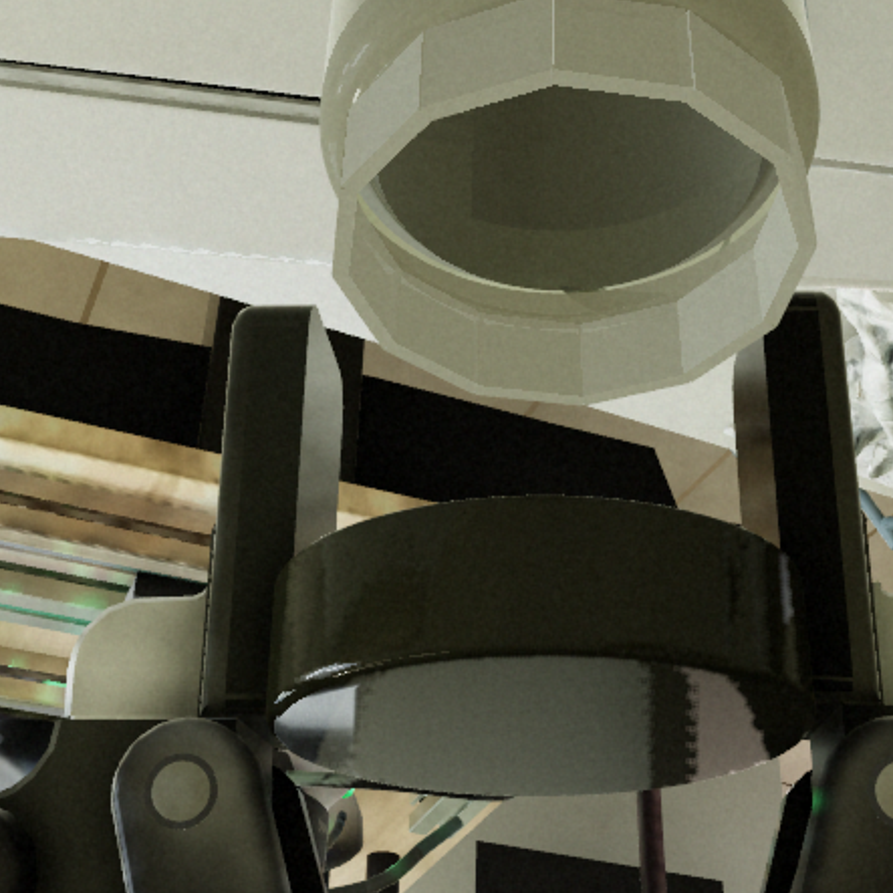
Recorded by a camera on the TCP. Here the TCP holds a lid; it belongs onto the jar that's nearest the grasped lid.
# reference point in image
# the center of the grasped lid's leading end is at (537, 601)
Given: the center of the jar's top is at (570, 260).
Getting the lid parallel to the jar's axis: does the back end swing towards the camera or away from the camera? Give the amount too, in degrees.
towards, 9°

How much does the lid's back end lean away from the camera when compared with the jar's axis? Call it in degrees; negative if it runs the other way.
9

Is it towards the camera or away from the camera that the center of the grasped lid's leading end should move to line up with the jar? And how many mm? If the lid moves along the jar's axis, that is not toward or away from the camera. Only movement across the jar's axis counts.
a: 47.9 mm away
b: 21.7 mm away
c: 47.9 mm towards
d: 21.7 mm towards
d
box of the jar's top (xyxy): [332, 74, 813, 403]
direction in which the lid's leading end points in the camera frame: [0.00, -0.90, 0.43]
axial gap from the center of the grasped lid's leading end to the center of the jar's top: 19.1 mm
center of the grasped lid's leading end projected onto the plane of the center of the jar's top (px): (536, 421)
